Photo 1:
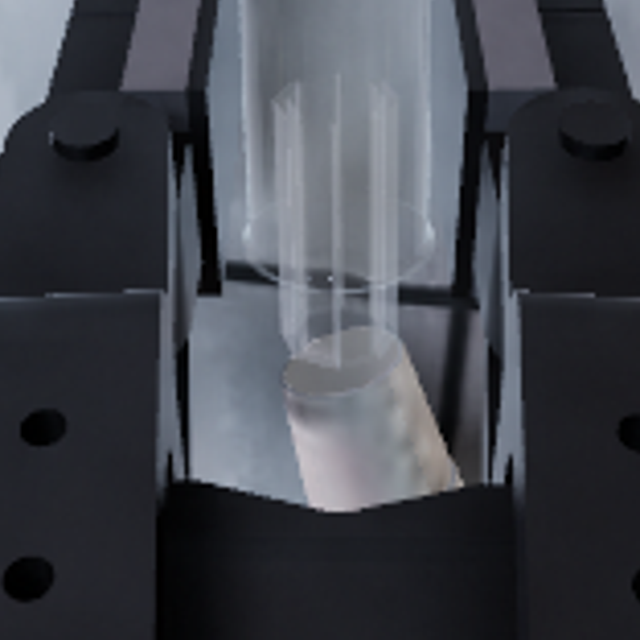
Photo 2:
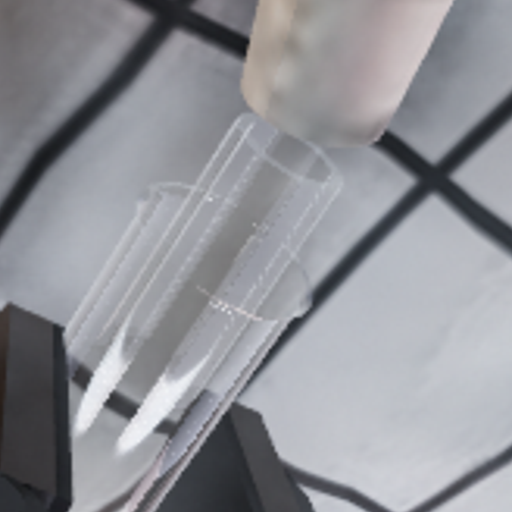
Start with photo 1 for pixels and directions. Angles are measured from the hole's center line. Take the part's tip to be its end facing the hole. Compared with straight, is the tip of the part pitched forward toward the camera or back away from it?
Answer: The tip is pitched back away from the camera.

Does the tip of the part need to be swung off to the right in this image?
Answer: Yes.

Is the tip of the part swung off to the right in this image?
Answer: No.

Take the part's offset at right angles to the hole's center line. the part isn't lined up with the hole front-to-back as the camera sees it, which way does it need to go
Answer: back, away from the camera

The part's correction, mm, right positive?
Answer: -0.7 mm

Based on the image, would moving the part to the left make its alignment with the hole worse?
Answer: No
